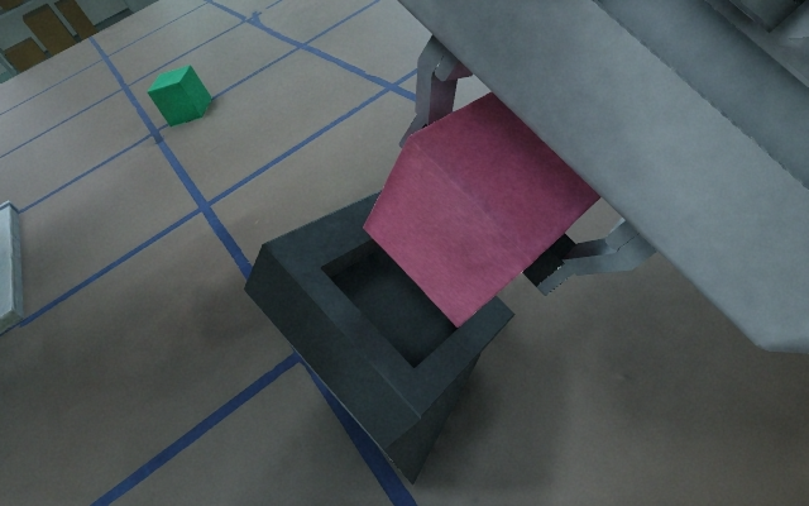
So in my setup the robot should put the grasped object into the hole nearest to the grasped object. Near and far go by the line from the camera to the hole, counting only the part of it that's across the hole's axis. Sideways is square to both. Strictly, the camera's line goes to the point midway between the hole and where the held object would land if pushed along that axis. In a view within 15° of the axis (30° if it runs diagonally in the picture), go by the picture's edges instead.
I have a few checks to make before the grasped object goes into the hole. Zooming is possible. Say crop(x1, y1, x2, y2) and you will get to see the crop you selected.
crop(280, 130, 640, 490)
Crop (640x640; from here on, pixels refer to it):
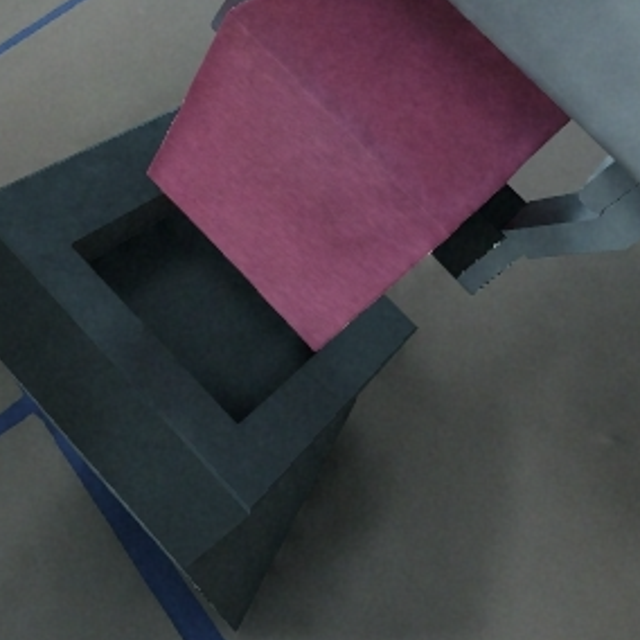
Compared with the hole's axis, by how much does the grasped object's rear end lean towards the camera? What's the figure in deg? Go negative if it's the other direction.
12.7
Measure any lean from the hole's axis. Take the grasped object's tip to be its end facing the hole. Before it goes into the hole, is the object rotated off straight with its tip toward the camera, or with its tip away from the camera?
It's rotated with its tip away from the camera.
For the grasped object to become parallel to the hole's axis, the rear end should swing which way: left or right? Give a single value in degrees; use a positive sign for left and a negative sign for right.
-1.1
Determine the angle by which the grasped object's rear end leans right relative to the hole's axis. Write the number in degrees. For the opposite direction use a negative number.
-1.1
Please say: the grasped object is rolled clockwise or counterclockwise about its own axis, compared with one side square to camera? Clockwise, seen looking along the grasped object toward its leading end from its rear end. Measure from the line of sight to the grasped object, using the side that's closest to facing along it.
Clockwise
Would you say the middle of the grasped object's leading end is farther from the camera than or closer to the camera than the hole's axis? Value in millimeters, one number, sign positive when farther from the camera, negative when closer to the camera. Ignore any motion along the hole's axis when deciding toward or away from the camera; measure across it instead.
4.5
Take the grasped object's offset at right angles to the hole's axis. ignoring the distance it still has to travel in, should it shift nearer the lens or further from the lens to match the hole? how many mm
nearer the lens, 4.5 mm
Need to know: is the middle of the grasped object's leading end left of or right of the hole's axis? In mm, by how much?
Right, 3.5 mm
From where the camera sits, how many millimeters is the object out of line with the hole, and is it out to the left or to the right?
3.5 mm, to the right
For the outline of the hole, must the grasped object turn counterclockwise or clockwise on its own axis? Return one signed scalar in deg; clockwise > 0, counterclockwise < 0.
-0.2
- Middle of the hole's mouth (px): (225, 281)
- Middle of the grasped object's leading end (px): (305, 203)
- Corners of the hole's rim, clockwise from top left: (69, 244), (213, 163), (360, 312), (239, 428)
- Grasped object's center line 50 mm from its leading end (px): (402, 79)
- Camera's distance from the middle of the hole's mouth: 24.4 cm
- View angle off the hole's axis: 45.7°
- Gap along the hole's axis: 34.5 mm
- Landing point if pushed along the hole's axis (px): (242, 280)
